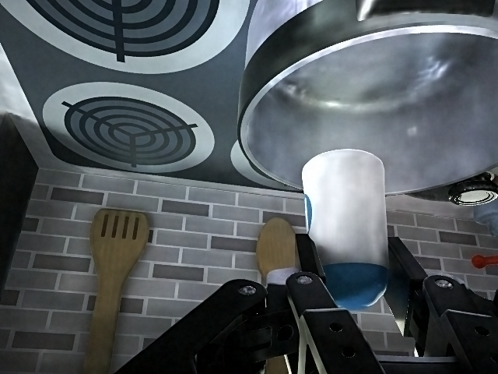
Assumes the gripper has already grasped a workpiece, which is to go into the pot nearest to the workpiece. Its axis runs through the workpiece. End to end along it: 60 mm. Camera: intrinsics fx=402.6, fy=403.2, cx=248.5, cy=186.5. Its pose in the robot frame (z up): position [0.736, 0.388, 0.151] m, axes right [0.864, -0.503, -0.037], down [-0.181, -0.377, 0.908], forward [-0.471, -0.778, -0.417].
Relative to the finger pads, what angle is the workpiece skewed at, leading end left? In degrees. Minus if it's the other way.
0.0

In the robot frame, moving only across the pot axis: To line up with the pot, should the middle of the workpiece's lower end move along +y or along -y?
+y

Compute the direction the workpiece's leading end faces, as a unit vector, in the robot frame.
[0.00, 0.01, -1.00]

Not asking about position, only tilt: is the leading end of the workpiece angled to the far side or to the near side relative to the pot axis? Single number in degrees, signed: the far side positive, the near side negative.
-0.4

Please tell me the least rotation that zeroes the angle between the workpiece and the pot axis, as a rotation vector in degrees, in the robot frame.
[0, 0, 0]

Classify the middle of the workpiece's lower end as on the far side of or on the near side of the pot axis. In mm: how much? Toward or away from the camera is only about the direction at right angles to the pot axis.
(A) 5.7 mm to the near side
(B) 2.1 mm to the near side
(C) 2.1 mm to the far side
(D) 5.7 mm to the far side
D

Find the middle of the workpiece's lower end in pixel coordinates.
(341, 166)

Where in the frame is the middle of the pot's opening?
(385, 139)

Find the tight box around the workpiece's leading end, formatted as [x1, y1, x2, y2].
[303, 147, 381, 182]

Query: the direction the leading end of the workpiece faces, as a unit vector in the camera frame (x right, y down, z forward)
[0.03, -0.91, 0.41]

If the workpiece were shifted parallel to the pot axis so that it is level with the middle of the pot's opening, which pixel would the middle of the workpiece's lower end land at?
(340, 151)
